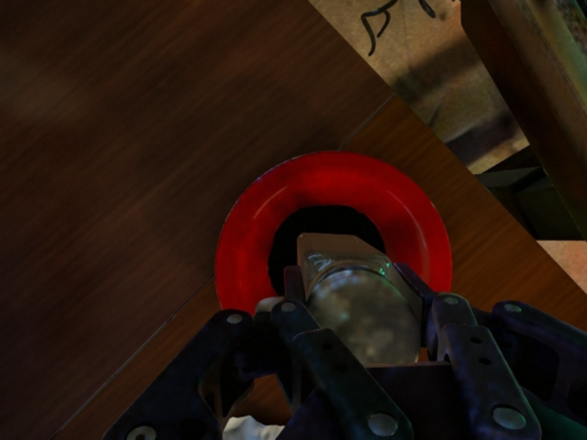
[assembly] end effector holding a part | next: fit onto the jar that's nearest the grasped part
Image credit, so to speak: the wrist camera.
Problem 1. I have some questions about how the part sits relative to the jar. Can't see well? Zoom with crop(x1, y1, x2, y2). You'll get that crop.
crop(220, 190, 470, 440)
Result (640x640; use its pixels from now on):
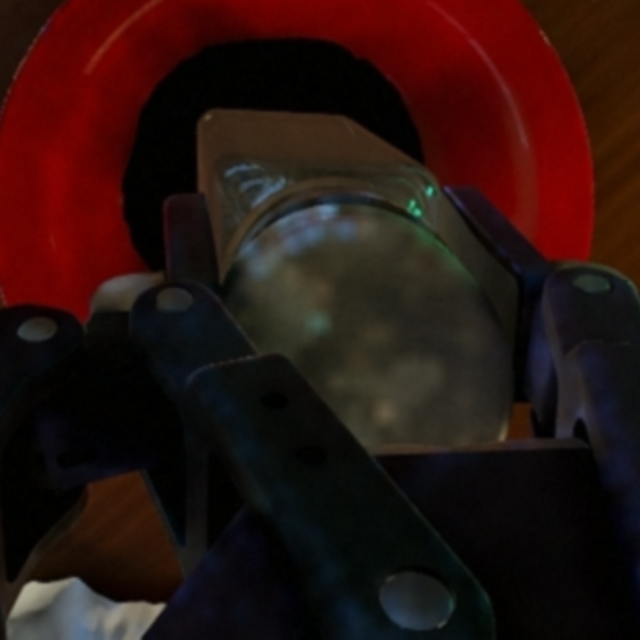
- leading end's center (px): (353, 351)
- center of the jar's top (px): (353, 326)
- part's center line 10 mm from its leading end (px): (368, 370)
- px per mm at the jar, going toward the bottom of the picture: 6.1
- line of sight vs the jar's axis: 22°
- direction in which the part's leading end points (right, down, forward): [-0.03, 0.03, 1.00]
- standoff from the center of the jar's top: 1.6 mm
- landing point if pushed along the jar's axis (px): (351, 348)
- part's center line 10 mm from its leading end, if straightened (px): (368, 375)
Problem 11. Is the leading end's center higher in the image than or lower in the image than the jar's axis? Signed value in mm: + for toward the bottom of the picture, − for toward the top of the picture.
3.5
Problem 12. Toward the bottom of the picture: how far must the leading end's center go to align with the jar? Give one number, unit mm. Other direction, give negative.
-3.5
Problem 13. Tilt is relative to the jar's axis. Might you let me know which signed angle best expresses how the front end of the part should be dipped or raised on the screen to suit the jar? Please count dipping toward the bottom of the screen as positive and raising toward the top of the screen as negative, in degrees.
-4°
